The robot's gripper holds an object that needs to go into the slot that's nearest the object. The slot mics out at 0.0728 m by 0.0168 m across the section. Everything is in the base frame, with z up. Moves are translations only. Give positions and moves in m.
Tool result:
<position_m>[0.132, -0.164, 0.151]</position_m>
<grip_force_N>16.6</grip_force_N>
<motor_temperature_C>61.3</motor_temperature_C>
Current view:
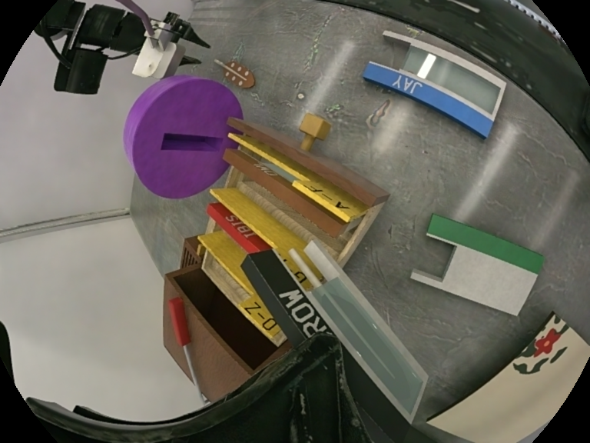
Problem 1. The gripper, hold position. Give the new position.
[0.132, -0.164, 0.151]
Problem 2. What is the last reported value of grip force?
16.6 N
